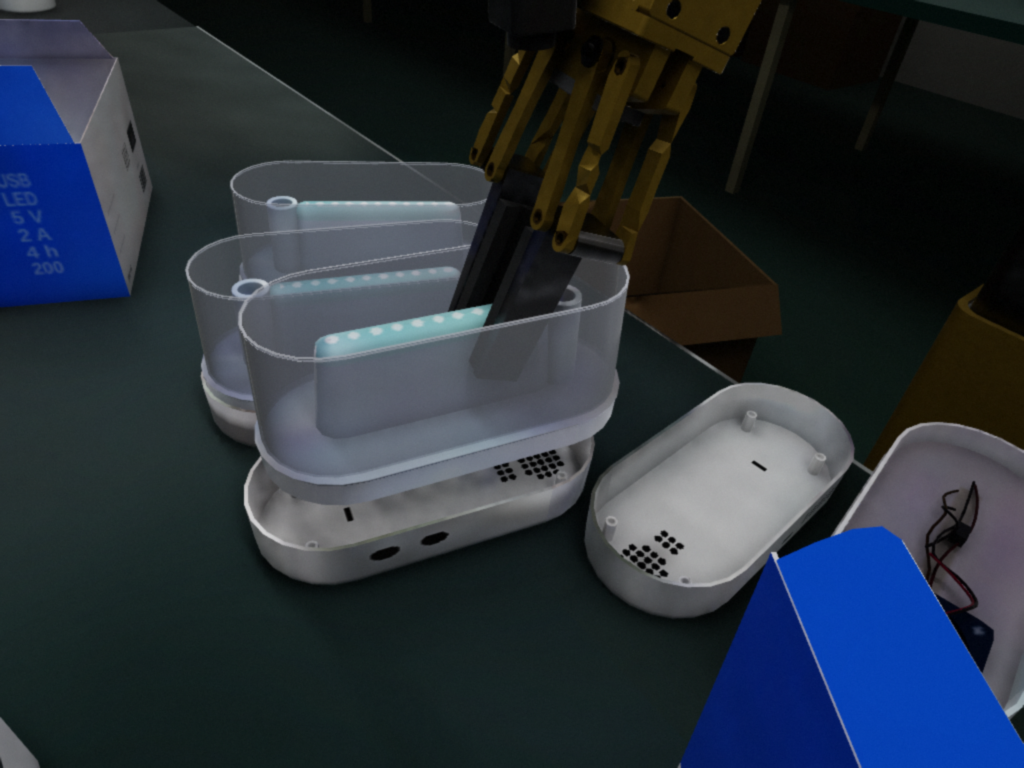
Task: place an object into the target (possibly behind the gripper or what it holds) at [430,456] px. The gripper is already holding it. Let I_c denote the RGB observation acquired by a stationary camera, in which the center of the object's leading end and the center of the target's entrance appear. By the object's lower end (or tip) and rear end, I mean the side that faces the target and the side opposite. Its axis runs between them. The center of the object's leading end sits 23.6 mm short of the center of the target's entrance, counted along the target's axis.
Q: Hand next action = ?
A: Shift the object 8.6 mm left and 3.2 mm to the near side. Then guide it straight in.
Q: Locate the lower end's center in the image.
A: (448, 418)
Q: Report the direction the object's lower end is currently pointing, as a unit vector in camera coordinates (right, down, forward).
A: [-0.06, 0.78, 0.63]
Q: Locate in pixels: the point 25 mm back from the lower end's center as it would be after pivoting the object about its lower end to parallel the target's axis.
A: (449, 379)
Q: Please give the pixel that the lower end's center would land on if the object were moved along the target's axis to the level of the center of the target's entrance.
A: (447, 452)
